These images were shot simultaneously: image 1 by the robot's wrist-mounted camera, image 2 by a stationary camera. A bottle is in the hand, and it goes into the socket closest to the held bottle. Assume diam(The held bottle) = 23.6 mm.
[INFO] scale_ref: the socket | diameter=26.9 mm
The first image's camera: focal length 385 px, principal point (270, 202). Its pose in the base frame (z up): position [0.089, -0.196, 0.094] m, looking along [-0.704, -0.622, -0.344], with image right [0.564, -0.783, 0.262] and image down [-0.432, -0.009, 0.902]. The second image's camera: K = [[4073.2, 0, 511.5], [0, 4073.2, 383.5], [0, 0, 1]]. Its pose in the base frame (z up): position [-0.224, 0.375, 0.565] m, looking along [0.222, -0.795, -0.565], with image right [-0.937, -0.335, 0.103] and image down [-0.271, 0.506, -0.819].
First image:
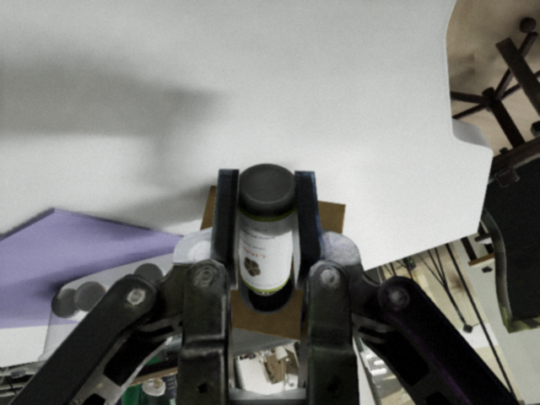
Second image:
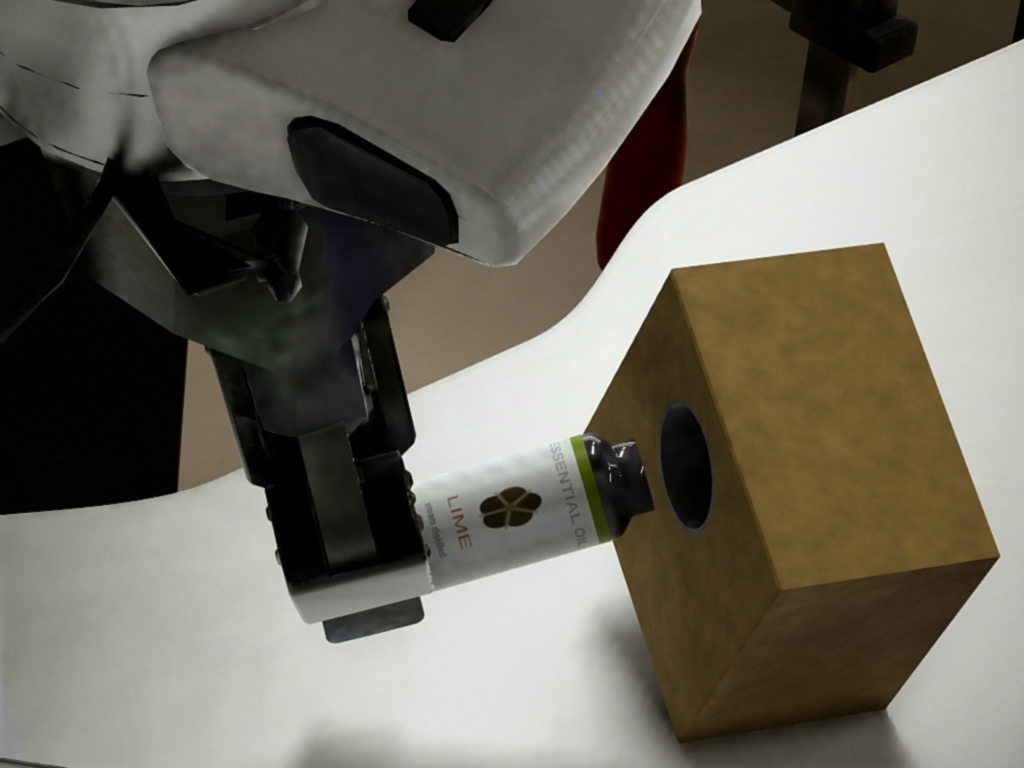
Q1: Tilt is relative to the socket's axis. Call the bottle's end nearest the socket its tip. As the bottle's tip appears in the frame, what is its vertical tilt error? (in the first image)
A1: Tip tilted down

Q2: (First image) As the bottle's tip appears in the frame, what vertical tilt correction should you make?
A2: Tip tilted up

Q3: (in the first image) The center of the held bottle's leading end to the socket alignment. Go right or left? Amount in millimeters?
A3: 0.0 mm

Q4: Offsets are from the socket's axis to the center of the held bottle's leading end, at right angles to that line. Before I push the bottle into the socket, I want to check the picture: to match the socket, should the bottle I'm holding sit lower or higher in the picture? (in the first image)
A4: lower

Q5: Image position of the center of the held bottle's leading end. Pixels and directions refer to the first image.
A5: (265, 281)

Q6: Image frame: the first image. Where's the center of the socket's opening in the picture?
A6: (266, 284)

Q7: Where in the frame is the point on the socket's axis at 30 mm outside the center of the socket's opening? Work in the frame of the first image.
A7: (260, 275)

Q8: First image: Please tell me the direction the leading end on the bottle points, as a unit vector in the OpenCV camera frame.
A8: [-0.02, 0.65, 0.76]

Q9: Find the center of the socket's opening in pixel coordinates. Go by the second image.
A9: (686, 466)

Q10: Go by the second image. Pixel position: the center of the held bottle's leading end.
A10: (644, 474)

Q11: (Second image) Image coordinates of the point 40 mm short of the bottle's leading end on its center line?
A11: (463, 525)

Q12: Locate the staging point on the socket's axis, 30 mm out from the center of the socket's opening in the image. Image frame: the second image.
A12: (555, 485)

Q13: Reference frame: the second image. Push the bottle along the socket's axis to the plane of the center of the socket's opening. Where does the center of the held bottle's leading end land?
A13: (685, 468)

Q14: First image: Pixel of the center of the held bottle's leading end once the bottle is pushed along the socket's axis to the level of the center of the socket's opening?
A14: (266, 283)
